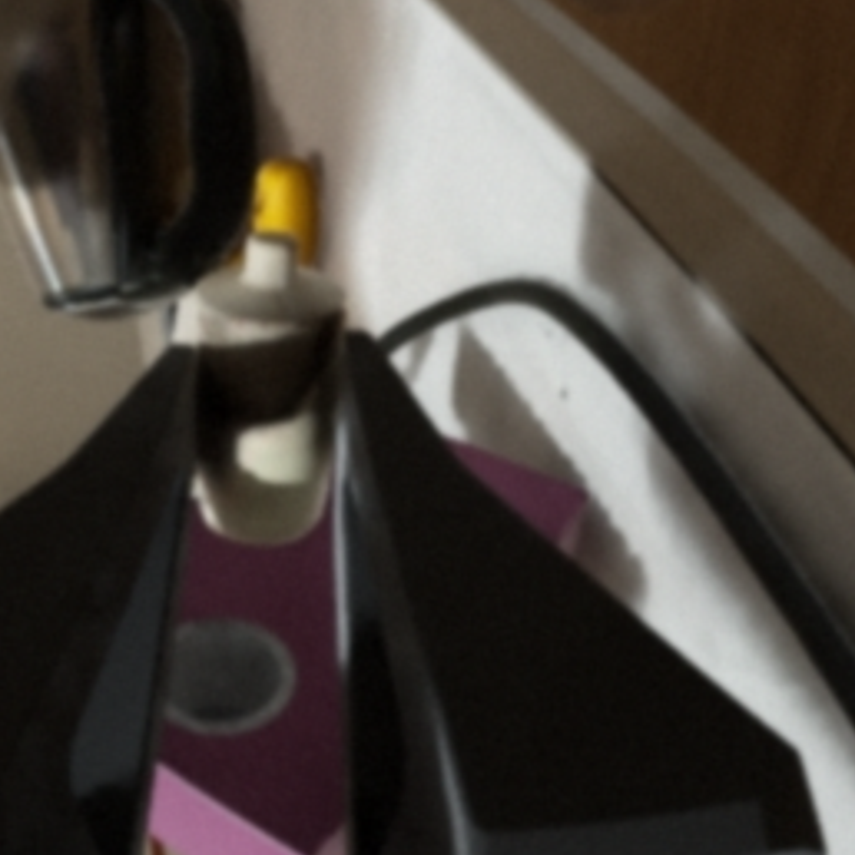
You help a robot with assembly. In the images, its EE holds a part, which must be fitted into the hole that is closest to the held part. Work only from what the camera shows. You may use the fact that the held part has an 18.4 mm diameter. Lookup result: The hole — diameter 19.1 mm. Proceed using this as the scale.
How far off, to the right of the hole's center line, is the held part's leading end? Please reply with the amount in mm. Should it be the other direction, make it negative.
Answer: +6
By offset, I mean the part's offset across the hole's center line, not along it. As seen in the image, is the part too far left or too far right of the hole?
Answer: Too far right
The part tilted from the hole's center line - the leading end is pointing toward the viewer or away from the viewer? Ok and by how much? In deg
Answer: 7 deg toward
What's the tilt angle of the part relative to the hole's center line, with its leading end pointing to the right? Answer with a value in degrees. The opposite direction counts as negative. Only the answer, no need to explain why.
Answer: -1
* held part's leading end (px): (261, 511)
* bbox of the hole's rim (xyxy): [156, 628, 281, 722]
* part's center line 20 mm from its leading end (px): (267, 380)
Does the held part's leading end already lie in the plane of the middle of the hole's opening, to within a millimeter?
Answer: no
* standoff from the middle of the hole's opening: 37 mm
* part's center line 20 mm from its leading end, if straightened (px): (264, 390)
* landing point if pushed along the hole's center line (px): (255, 676)
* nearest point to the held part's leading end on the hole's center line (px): (217, 508)
